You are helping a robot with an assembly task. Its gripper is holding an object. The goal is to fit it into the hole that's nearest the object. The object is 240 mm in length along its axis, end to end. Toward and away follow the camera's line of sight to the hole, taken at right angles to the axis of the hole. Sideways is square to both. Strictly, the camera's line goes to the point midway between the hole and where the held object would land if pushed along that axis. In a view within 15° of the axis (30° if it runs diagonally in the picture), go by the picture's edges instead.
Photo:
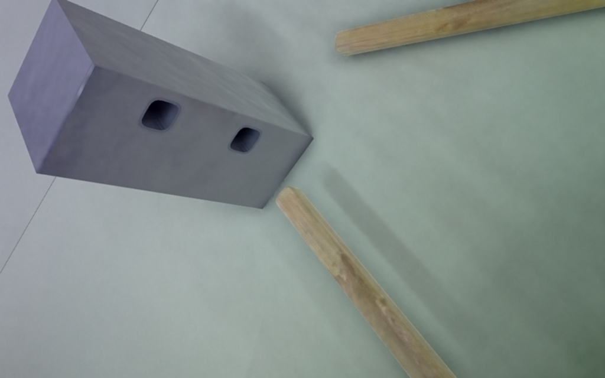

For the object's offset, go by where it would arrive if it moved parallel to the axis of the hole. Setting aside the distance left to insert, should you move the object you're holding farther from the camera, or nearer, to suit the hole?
Nearer
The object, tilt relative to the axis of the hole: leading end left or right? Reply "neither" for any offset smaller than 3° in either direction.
neither
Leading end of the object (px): (285, 193)
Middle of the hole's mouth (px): (245, 140)
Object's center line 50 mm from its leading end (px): (385, 318)
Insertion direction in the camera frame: [-0.52, -0.65, 0.56]
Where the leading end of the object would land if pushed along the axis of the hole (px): (250, 147)
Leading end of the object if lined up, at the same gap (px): (280, 185)
